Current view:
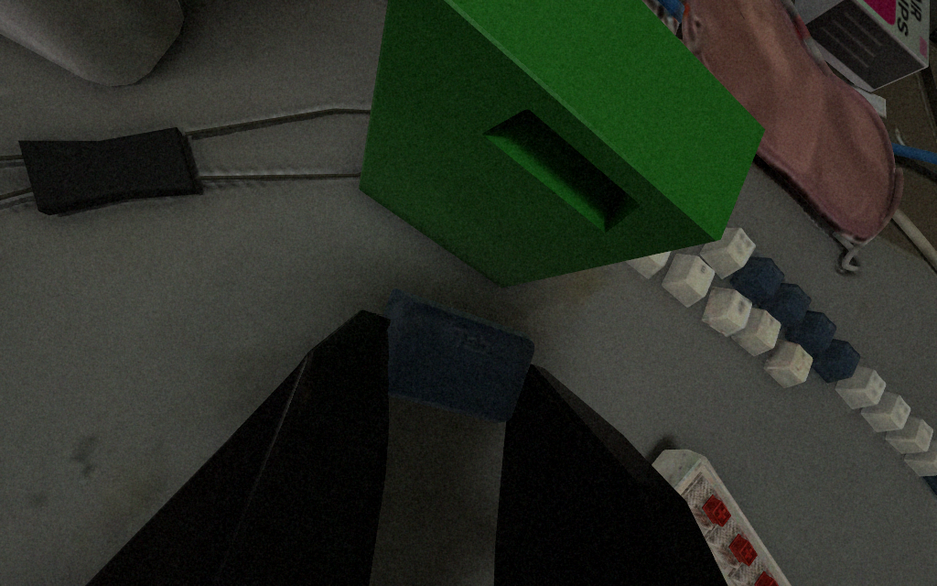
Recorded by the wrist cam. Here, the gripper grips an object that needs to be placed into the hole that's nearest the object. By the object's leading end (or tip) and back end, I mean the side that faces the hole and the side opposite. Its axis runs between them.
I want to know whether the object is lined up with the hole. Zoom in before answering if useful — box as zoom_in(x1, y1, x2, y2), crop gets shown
zoom_in(290, 0, 810, 520)
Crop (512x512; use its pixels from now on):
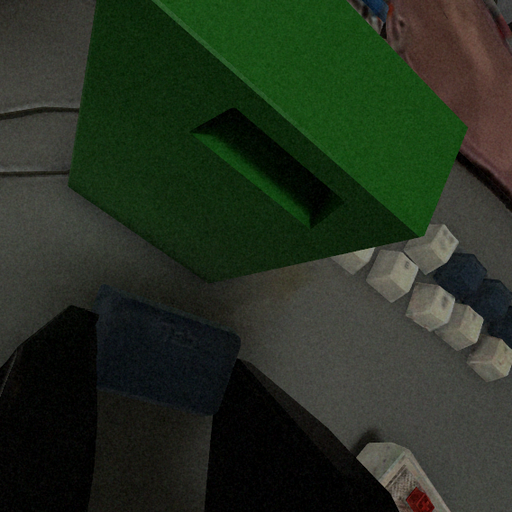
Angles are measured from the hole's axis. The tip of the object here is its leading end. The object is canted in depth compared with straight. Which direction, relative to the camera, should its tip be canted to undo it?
Away from the camera
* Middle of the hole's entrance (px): (270, 171)
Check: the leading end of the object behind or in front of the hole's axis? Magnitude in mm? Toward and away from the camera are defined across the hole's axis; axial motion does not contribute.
Behind, 6.3 mm
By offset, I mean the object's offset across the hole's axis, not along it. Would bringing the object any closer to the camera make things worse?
No
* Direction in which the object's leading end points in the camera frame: [0.33, -0.94, 0.02]
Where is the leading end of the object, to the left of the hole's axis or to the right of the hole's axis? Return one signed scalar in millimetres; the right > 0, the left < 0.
-1.9
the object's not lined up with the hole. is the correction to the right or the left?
to the right
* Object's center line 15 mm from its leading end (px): (151, 391)
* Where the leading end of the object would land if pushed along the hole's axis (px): (251, 184)
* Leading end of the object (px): (179, 310)
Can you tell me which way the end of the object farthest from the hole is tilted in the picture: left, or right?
Right
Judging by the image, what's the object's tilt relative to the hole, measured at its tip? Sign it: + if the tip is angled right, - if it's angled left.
-10°
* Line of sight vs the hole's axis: 54 degrees
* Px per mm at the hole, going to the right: 5.7
